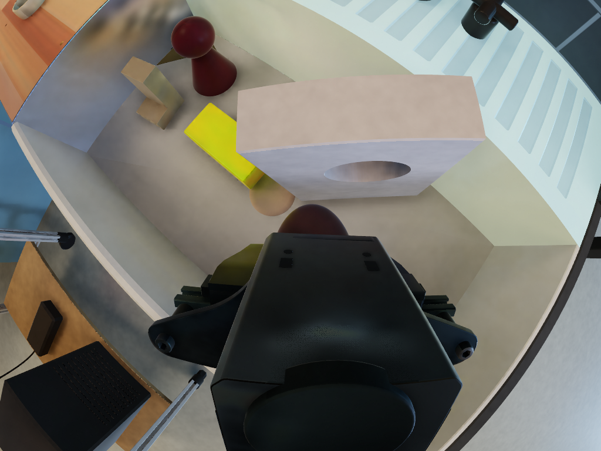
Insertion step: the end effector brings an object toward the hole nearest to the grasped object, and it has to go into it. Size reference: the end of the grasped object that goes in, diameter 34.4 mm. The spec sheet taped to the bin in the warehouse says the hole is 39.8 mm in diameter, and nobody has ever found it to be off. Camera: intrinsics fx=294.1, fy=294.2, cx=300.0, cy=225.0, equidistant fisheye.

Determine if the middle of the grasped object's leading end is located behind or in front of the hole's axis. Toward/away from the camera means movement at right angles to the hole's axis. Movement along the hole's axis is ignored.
Behind

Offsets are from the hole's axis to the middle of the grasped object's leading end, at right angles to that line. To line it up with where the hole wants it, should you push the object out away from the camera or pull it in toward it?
Pull in

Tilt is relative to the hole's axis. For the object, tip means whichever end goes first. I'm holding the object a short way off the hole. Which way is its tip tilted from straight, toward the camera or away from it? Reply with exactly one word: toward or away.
away

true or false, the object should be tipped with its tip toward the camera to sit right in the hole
true

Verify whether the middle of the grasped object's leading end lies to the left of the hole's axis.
Yes
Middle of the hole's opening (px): (367, 172)
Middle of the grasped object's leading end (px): (310, 206)
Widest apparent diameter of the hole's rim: 86 px
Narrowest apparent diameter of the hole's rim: 21 px
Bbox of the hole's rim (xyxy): [324, 160, 410, 182]
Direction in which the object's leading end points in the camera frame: [-0.02, -0.95, 0.32]
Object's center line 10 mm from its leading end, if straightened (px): (311, 227)
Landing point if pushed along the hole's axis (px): (309, 179)
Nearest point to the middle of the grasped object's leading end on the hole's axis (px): (369, 201)
